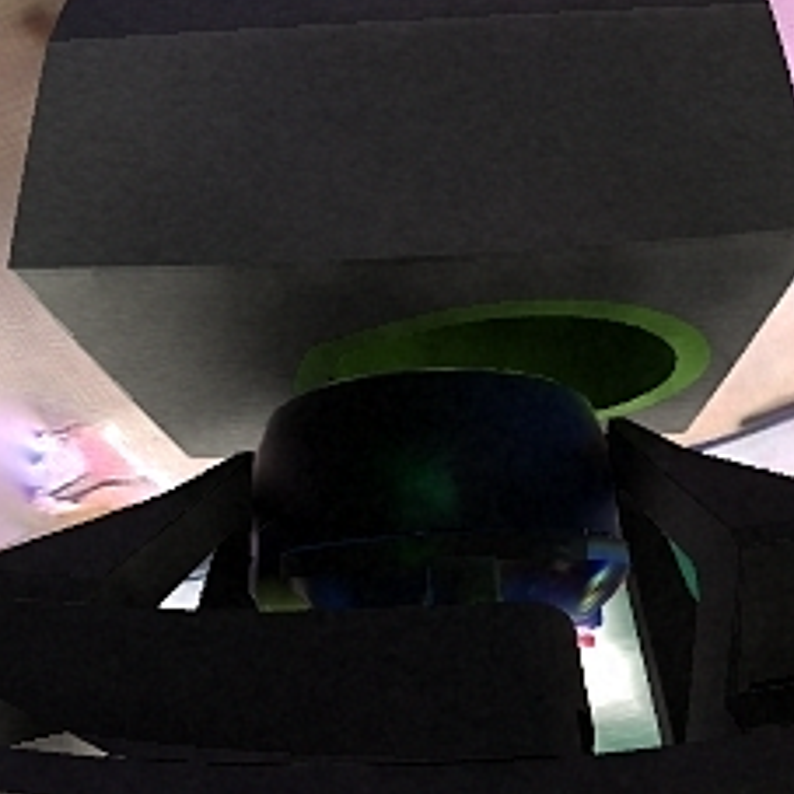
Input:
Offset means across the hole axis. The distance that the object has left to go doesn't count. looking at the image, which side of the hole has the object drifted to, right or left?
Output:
left
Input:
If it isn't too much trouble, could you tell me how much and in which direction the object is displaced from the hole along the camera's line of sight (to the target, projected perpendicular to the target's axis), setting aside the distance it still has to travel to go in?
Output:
7.7 mm toward the camera
